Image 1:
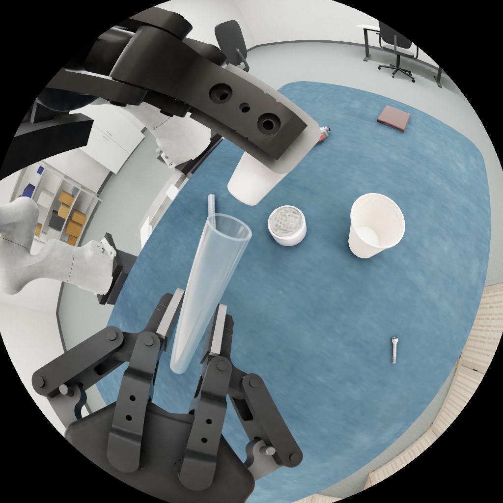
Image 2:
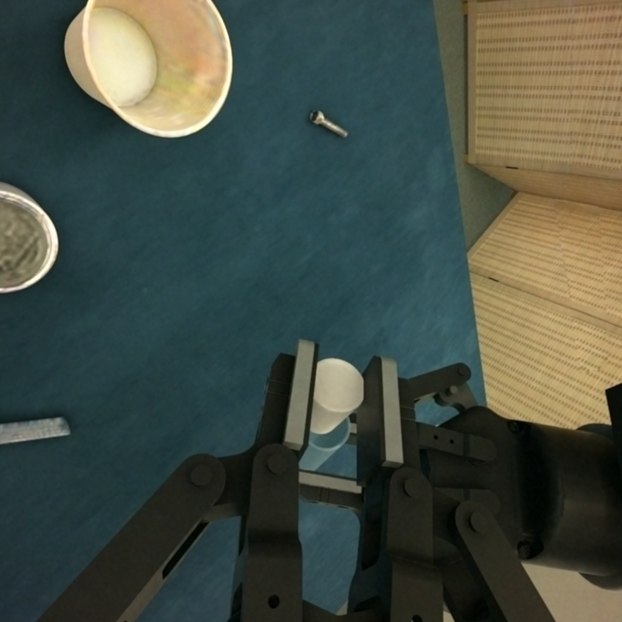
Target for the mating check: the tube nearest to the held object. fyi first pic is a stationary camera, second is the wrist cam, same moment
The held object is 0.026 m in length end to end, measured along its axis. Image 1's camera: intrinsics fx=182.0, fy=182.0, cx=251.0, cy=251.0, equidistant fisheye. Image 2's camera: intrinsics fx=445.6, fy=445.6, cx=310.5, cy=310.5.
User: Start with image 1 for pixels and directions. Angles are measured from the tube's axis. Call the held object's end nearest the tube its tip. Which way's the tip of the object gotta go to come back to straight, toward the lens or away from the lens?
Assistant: Toward
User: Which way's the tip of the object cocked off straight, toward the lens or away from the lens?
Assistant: Away
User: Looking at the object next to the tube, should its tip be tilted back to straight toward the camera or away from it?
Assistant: Its tip should be tilted back toward the camera.
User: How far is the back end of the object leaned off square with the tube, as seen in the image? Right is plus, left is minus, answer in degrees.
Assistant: 11°
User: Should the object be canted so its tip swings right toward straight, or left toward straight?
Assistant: Right
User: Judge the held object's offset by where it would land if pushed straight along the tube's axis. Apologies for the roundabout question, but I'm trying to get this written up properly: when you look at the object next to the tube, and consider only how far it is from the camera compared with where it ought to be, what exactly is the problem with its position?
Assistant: It's too far from the camera
